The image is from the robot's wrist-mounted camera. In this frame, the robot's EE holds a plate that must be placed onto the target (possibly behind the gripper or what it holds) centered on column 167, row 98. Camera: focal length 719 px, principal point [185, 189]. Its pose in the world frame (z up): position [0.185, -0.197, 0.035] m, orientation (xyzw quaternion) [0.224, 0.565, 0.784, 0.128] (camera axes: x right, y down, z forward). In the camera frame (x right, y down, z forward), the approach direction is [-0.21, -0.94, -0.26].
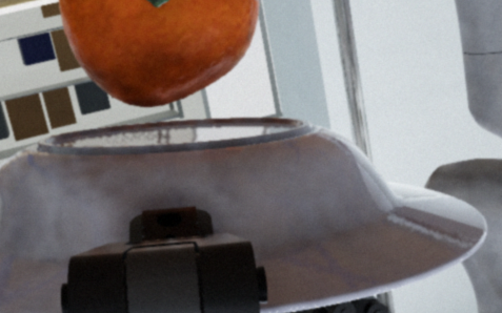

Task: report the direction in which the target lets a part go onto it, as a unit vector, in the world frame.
[0.00, 0.00, -1.00]
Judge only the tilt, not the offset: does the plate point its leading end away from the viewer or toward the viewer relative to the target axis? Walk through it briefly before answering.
Leading end at [174, 130]
20 mm back along its center line: [178, 181]
If it were straight, that would be at [185, 179]
The difference has a component of 1.2 px toward the viewer
At about 0.64 px/mm, that's 1.2 / 0.64 = 1.9 mm
Its tail end leans asin(1.9 / 20) = 5° that way, so its leading end points away from the viewer
=> away
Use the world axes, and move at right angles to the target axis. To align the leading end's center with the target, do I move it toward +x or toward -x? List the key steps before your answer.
Move to the right ≈ -0.2 mm, along [-0.86, 0.51, 0.00]
Move away from the viewer ≈ 4.9 mm, along [0.51, 0.86, 0.00]
x: -0.2 × -0.86 + 4.9 × 0.51 = 2.7 mm
=> +x
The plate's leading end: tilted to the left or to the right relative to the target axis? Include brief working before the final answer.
Leading end at [174, 130]
20 mm back along its center line: [178, 181]
If it were straight, that would be at [185, 179]
The difference has a component of 7.5 px to the left
At about 2.58 px/mm, that's 7.5 / 2.58 = 2.9 mm
Its tail end leans asin(2.9 / 20) = 8° that way, so its leading end points to the right
=> right
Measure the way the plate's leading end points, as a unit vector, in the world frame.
[-0.08, 0.16, -0.98]
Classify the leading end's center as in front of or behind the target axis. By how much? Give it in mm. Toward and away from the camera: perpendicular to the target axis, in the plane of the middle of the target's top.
Can't tell exactly from this view: probably between 14.0 mm in front and 2.0 mm in front. A closer look or another angle would help.
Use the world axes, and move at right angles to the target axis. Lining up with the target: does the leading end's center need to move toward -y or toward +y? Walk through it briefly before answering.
Move to the right ≈ -0.2 mm, along [-0.86, 0.51, 0.00]
Move away from the viewer ≈ 4.9 mm, along [0.51, 0.86, 0.00]
y: -0.2 × 0.51 + 4.9 × 0.86 = 4.1 mm
=> +y
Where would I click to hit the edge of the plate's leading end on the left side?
[38, 139]
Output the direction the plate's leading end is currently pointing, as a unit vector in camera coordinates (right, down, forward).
[-0.07, -0.98, -0.17]
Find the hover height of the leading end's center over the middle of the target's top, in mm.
11.6 mm
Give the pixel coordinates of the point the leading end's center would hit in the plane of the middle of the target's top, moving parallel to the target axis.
[168, 100]
